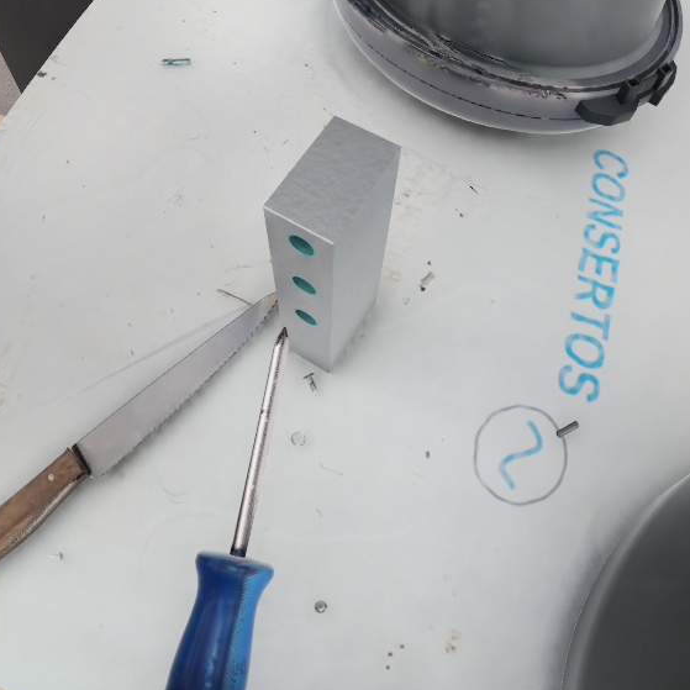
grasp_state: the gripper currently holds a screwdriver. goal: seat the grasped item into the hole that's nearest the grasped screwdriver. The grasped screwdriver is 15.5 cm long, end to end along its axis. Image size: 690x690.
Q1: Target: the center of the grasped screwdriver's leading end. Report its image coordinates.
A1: [285, 327]

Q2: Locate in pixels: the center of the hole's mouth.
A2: [303, 285]

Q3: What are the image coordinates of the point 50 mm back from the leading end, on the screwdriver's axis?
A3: [251, 489]

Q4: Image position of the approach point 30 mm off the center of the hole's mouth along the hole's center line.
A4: [249, 361]

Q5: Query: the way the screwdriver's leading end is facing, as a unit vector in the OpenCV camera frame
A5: [0.21, -0.94, 0.27]

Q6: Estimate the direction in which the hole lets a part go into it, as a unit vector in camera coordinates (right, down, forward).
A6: [0.57, -0.77, 0.28]

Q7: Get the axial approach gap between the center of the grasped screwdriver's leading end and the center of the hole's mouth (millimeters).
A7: 14.8 mm

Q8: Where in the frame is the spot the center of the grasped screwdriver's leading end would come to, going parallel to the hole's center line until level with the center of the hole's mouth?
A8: [311, 290]

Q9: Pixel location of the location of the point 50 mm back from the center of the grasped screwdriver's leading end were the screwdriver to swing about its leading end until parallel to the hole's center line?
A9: [188, 462]

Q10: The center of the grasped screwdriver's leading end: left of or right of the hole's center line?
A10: Right

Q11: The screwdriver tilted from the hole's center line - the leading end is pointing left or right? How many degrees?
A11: Left, 23°

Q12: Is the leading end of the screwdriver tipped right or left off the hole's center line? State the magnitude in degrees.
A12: Left, 23°

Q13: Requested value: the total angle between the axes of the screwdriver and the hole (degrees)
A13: 23°
